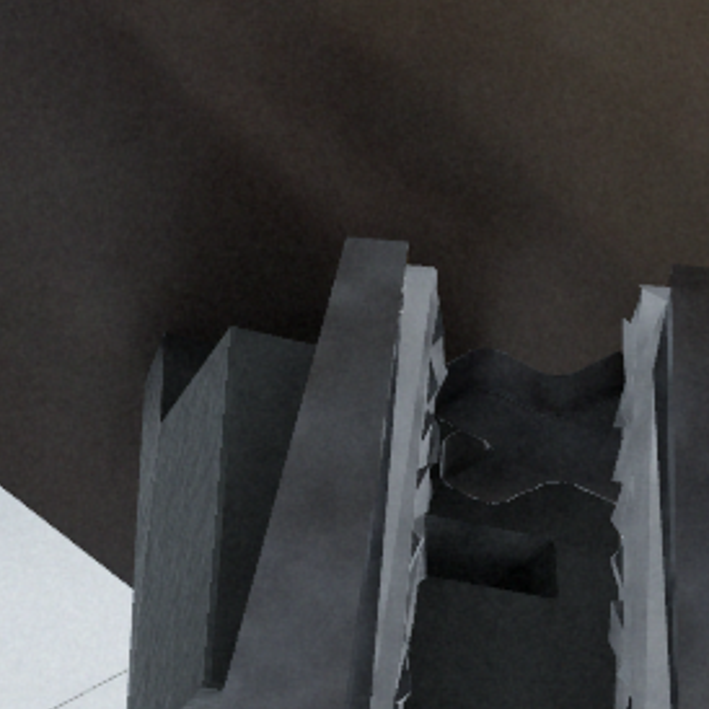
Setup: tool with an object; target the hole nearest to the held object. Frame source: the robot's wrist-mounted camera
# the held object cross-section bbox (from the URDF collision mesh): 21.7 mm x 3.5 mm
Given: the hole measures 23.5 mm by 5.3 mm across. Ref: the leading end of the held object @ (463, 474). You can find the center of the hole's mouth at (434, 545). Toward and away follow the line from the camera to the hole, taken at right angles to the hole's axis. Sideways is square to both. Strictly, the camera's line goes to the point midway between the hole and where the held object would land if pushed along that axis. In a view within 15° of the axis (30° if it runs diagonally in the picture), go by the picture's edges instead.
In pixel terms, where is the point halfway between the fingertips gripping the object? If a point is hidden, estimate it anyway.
(533, 333)
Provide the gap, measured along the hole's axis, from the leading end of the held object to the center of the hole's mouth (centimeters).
0.93 cm
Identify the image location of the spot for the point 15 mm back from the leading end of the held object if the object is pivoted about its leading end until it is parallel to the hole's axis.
(552, 388)
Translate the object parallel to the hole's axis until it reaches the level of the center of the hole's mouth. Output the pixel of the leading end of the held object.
(415, 521)
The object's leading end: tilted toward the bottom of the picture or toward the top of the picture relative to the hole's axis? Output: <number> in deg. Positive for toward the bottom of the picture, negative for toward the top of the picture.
-13
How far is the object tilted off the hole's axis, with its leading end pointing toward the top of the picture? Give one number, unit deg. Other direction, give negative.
13
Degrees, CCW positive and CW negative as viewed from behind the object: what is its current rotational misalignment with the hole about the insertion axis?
-3°
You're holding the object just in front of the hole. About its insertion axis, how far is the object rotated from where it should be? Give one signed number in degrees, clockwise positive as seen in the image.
+3°
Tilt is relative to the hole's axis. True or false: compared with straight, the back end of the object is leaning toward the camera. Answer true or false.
false
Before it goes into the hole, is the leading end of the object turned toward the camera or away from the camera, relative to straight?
toward
